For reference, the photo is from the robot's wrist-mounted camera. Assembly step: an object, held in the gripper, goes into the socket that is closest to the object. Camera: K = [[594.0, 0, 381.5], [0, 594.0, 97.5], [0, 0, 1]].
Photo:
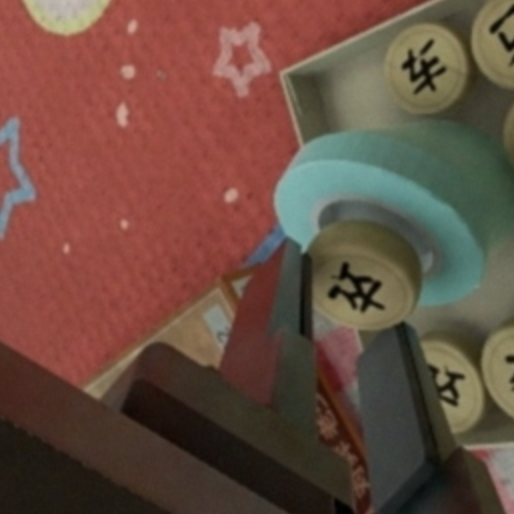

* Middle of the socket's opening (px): [373, 241]
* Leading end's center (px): [366, 257]
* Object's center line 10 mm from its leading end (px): [358, 289]
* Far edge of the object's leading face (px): [352, 292]
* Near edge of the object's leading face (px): [381, 218]
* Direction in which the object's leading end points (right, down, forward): [0.17, -0.50, 0.85]
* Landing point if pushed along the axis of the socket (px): [374, 240]
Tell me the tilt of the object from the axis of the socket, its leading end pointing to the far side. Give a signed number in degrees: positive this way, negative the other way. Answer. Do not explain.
+14
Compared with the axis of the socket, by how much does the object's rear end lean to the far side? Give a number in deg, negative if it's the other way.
-14
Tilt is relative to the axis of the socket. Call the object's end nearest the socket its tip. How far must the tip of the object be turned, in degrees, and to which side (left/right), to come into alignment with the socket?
6 degrees, right
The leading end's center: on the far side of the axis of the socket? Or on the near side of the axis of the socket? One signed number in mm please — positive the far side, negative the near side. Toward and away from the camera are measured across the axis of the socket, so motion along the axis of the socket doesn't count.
-0.3
